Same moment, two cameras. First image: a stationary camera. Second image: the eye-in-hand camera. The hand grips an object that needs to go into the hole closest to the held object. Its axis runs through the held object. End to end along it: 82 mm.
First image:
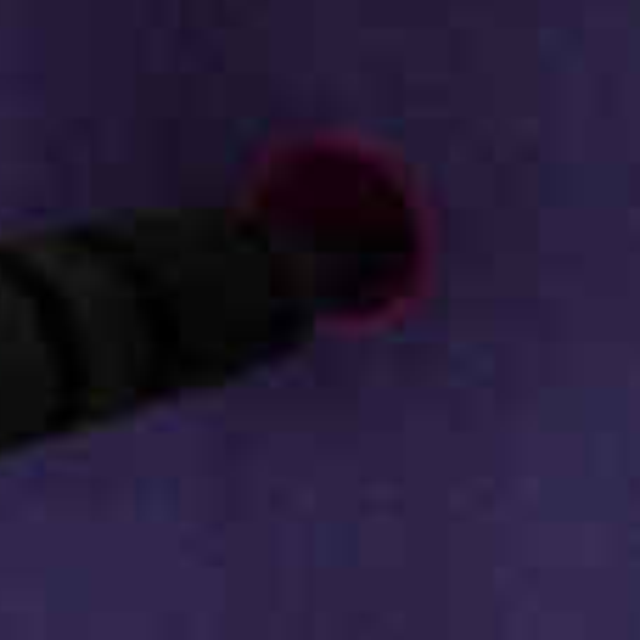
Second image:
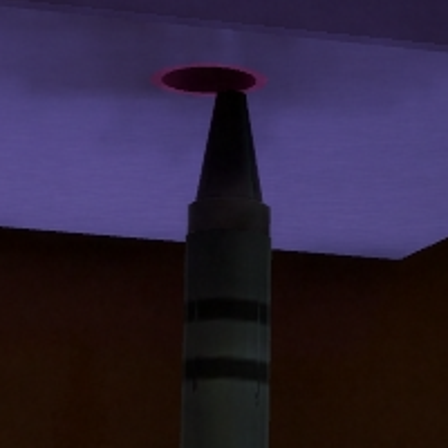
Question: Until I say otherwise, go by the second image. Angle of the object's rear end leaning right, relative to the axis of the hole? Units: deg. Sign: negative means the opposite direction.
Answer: 0.2
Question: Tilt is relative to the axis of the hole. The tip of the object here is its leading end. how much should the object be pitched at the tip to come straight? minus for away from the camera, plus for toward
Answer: +5.3°
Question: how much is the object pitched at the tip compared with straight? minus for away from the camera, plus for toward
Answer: -5.3°
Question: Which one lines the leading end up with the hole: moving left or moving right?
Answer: Left
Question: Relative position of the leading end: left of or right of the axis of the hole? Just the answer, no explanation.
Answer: Right
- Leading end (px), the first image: [372, 256]
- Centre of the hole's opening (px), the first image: [336, 235]
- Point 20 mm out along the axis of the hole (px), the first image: [89, 341]
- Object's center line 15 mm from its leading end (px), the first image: [194, 305]
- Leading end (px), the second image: [231, 89]
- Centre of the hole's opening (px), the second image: [208, 80]
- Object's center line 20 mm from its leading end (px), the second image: [227, 289]
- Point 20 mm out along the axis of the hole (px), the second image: [203, 285]
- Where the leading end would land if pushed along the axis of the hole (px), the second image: [231, 83]
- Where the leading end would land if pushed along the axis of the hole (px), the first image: [378, 254]
